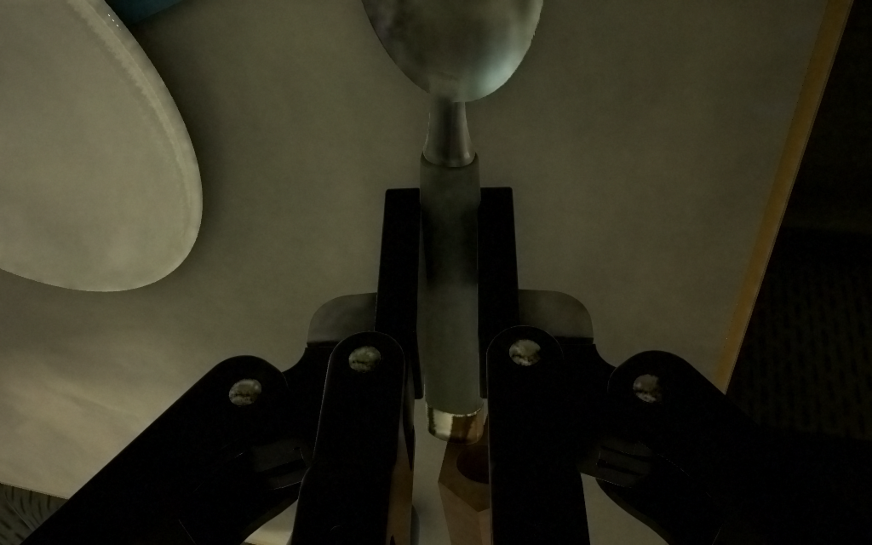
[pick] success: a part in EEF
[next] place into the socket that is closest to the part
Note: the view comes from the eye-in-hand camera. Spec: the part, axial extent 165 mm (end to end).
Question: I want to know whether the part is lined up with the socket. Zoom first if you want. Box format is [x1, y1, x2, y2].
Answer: [310, 265, 590, 545]
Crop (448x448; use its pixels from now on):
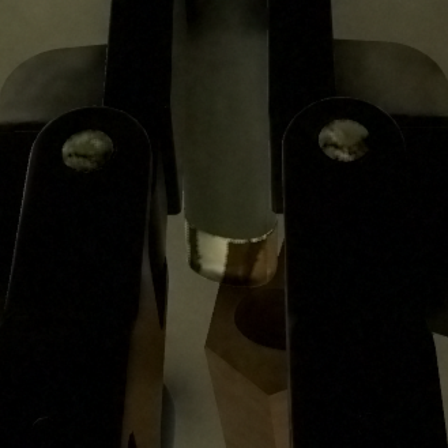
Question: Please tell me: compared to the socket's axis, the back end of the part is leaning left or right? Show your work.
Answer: Leading end at (231, 264)
50 mm back along its center line: (228, 87)
If it were straight, that would be at (199, 78)
The difference has a component of 26.8 px right
At about 6.87 px/mm, that's 26.8 / 6.87 = 3.9 mm
Its back end leans asin(3.9 / 50) = 4° that way, so its leading end points left
Answer: Right
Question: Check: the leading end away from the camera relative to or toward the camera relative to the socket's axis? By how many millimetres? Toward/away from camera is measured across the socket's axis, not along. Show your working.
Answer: Leading end at (231, 264), socket at (283, 319)
Gap along the axis ≈ 0.9 mm
Pushed straight in, it lands at (231, 267)
Its miss has a component of 58.3 px away from the camera
Scale that way ≈ 5.08 px/mm
Offset = 58.3 / 5.08 = 11.5 mm
Answer: Away, 11.5 mm
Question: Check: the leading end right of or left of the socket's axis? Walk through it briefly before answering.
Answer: Leading end at (231, 264), socket at (283, 319)
Gap along the axis ≈ 0.9 mm
Pushed straight in, it lands at (231, 267)
Its miss has a component of 43.8 px left
Scale that way ≈ 5.78 px/mm
Offset = 43.8 / 5.78 = 7.6 mm
Answer: Left
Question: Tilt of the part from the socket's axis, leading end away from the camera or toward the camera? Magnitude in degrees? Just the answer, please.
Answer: Away, 3°
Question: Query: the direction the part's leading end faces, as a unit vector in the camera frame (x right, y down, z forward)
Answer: [0.03, 0.67, 0.74]
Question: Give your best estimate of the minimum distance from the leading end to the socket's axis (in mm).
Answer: 13.8 mm
